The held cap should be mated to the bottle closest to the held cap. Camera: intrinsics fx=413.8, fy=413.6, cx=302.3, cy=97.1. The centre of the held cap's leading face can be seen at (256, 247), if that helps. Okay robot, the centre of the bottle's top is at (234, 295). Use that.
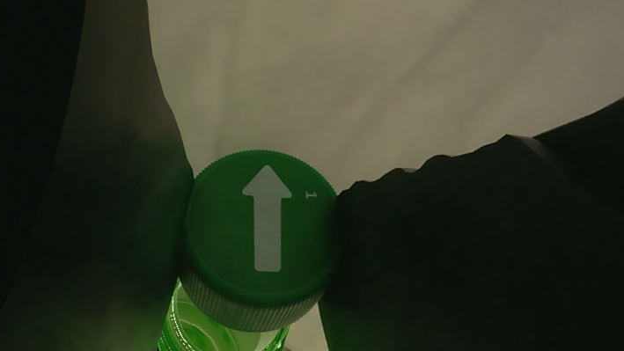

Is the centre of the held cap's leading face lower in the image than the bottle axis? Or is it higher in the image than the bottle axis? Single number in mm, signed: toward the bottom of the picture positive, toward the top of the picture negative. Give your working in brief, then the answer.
Leading end at (256, 247), bottle at (234, 295)
Gap along the axis ≈ 9.0 mm
Pushed straight on, it lands at (244, 264)
Its miss has a component of 32.6 px toward the top of the picture
Scale that way ≈ 5.15 px/mm
Offset = 32.6 / 5.15 = 6.3 mm
So: -6.3
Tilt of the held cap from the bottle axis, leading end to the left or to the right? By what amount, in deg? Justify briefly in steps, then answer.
Leading end at (256, 247)
10 mm back along its center line: (265, 221)
If it were straight, that would be at (271, 225)
The difference has a component of 7.0 px to the left
At about 5.53 px/mm, that's 7.0 / 5.53 = 1.3 mm
Its tail end leans asin(1.3 / 10) = 7° that way, so its leading end points to the right
So: Right, 7°
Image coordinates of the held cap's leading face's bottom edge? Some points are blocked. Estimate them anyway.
(250, 333)
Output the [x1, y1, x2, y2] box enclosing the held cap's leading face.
[175, 181, 331, 333]
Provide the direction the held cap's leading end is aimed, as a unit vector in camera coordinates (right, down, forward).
[-0.23, 0.69, 0.68]
